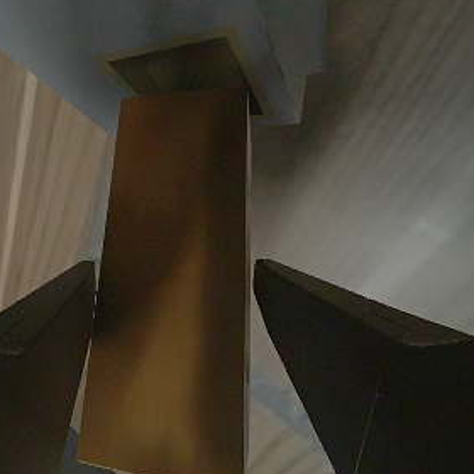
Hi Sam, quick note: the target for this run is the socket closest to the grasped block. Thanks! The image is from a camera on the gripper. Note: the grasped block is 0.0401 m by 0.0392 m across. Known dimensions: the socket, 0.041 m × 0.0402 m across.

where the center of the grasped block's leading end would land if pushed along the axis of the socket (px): (195, 104)

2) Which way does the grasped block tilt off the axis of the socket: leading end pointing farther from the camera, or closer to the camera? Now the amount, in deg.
farther, 3 degrees

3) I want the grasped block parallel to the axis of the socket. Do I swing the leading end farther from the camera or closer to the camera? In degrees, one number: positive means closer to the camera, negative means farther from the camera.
3
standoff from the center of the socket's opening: 7.7 mm

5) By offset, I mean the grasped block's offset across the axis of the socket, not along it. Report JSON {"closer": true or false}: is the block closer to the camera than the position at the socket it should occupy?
{"closer": false}
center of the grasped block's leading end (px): (191, 123)

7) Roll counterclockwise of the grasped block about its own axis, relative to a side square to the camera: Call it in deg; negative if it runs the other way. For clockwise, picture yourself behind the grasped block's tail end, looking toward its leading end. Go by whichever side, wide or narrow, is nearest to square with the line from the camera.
12

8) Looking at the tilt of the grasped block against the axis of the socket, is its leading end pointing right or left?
left

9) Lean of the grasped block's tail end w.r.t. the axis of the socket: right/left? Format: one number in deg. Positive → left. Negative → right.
-8
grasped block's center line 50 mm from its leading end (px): (183, 261)
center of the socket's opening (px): (188, 89)

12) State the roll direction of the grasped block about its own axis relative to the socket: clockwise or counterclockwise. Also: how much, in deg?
clockwise, 14 degrees

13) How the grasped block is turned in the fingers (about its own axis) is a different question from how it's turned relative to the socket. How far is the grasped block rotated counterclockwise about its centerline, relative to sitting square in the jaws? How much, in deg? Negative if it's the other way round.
19
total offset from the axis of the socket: 9.6 mm
